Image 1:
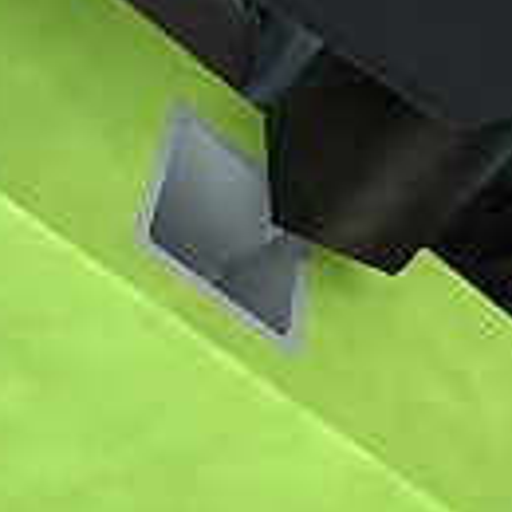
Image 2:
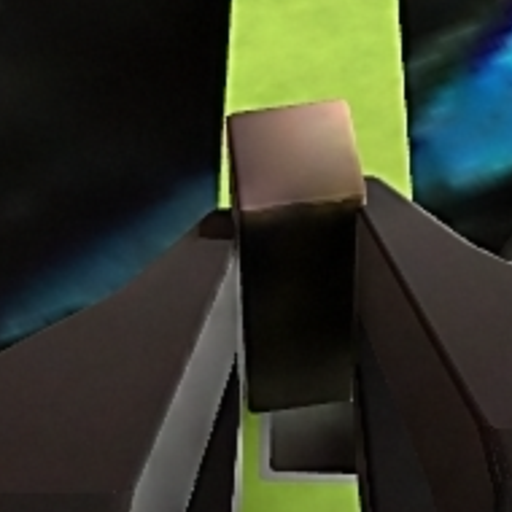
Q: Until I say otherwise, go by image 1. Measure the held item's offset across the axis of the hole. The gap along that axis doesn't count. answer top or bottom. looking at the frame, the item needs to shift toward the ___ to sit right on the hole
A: top
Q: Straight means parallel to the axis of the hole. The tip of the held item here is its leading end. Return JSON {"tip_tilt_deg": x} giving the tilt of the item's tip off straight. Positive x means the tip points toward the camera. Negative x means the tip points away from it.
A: {"tip_tilt_deg": -3}
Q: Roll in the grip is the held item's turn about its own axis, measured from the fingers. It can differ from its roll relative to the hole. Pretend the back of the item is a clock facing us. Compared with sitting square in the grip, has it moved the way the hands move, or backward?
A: It has moved backward, 8°.
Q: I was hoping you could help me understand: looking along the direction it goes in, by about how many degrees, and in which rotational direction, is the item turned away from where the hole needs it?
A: 9° counterclockwise
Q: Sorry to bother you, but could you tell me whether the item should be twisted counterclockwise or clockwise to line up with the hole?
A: Clockwise
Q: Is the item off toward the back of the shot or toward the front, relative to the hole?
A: Toward the back
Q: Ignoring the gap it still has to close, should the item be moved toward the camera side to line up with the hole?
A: Yes
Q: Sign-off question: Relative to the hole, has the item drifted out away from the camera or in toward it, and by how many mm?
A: Out away from the camera, 5.4 mm
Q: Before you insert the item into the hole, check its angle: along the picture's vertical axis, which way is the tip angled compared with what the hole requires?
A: Down
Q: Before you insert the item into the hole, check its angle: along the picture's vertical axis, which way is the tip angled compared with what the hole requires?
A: Down
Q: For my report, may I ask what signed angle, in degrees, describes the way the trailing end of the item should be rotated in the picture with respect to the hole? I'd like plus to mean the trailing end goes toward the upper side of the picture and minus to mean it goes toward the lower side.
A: -10°
